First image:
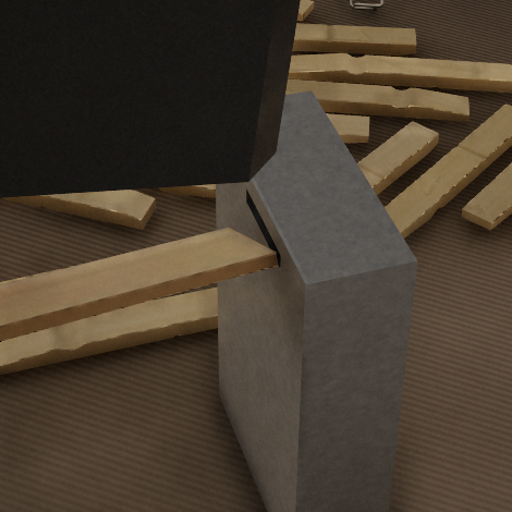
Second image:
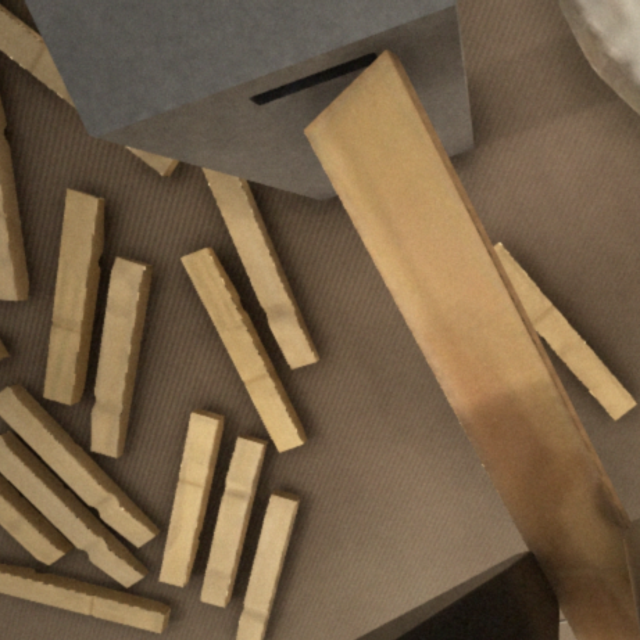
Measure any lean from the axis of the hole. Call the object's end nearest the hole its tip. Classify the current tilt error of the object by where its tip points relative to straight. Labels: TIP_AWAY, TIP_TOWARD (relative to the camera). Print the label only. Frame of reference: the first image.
TIP_AWAY

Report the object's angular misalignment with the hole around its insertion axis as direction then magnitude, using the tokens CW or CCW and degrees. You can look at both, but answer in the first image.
CCW 22.7

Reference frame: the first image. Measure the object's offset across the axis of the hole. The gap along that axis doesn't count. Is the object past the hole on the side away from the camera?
No

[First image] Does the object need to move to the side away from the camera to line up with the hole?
Yes

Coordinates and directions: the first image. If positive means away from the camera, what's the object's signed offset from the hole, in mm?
-2.5 mm

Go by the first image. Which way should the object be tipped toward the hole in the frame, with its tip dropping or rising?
dropping

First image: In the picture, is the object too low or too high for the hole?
It's too low in the picture.

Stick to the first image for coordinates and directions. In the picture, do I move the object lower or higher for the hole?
Move it higher in the picture.

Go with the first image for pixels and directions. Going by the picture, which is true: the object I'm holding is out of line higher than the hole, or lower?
lower

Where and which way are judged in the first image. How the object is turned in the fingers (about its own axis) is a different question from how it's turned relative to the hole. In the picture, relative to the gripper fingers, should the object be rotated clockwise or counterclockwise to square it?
It should be rotated clockwise.
